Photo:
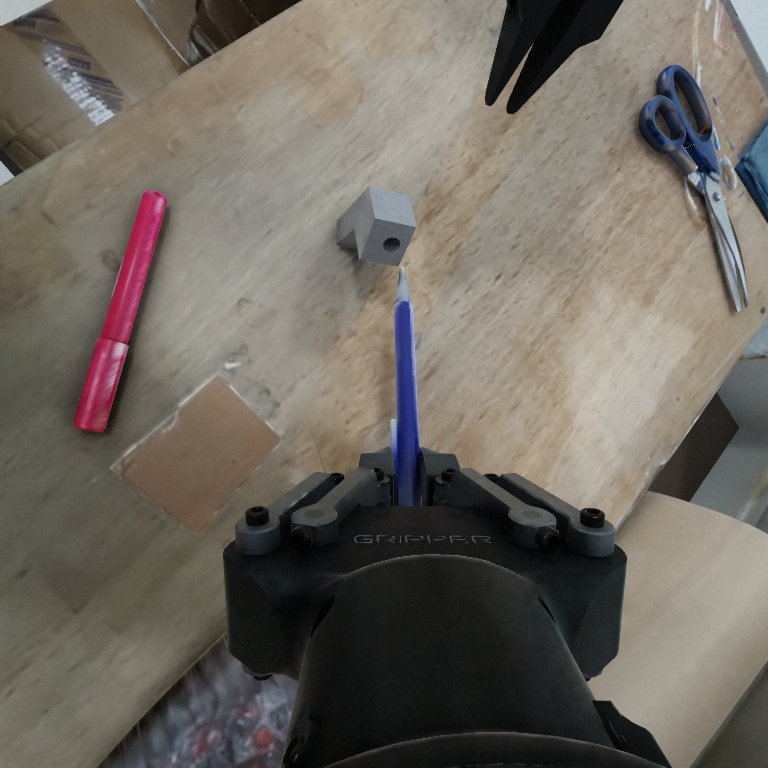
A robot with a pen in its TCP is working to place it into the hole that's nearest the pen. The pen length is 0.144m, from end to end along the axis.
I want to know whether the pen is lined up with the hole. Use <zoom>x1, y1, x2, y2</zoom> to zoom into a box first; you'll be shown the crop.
<zoom>350, 200, 470, 320</zoom>
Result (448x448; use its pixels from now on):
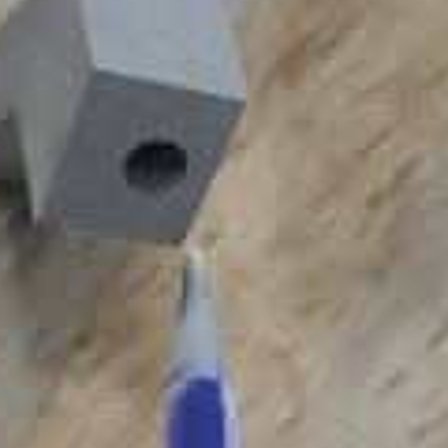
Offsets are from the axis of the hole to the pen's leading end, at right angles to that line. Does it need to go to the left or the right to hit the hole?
left
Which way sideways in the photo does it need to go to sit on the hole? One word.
left
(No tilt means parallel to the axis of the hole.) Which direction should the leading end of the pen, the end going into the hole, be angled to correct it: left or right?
left
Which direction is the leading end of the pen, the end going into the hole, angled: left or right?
right
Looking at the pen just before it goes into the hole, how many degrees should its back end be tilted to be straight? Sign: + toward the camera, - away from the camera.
+10°
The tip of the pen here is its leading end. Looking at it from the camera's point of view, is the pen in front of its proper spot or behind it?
front
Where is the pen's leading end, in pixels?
(194, 252)
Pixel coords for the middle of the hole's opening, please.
(155, 166)
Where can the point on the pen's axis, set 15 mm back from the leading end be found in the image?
(197, 342)
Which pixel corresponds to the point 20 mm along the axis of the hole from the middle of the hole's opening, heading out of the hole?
(175, 257)
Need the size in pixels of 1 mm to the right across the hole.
6.8
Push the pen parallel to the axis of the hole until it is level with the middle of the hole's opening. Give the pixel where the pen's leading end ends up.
(168, 136)
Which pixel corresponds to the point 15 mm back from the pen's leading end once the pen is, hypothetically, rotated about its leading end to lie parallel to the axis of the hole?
(211, 327)
